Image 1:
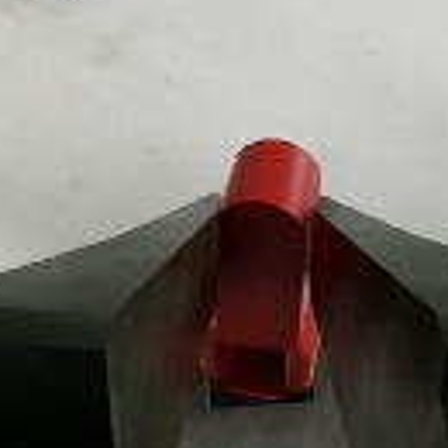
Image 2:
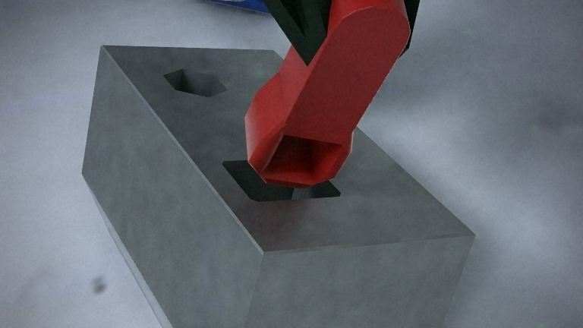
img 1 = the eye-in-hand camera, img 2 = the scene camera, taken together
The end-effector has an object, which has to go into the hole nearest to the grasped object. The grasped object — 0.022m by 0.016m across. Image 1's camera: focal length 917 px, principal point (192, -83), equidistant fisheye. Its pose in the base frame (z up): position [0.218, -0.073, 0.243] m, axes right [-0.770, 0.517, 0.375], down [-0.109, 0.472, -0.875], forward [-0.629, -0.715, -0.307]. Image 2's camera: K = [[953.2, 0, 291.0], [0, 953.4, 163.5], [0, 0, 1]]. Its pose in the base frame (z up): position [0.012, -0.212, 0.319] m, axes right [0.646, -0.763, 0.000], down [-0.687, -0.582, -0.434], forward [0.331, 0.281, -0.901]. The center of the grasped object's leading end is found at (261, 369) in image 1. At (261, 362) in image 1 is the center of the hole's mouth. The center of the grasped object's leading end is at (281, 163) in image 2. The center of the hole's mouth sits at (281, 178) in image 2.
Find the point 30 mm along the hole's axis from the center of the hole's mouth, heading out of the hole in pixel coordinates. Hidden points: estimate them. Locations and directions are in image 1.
(262, 329)
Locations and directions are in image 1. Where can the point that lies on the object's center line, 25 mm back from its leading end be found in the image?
(265, 296)
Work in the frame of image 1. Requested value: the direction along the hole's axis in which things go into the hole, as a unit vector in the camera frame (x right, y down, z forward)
[0.06, 0.64, 0.76]
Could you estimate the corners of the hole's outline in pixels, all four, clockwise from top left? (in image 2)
(219, 161), (306, 157), (344, 196), (252, 202)
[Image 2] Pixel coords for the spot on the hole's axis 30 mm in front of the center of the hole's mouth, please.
(310, 64)
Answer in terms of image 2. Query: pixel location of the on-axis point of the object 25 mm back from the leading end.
(318, 94)
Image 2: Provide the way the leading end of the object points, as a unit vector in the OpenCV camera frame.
[-0.34, 0.61, 0.71]
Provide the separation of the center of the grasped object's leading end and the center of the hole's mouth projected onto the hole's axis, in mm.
3.1
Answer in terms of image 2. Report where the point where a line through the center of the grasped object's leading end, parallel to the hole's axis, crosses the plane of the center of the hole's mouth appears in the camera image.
(278, 174)
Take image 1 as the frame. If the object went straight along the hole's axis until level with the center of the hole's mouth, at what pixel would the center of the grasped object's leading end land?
(261, 371)
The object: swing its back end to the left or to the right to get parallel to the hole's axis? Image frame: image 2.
left
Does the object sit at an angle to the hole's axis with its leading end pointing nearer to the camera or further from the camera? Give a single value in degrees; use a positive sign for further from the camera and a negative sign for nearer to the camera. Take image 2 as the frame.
20
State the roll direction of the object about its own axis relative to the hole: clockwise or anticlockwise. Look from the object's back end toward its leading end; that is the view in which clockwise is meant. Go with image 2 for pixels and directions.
clockwise
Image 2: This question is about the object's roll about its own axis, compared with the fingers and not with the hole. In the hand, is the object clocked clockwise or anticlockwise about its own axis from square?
clockwise
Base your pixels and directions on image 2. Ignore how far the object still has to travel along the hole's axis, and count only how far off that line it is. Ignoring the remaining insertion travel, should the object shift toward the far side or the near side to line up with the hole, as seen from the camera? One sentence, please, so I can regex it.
It should shift toward the near side.
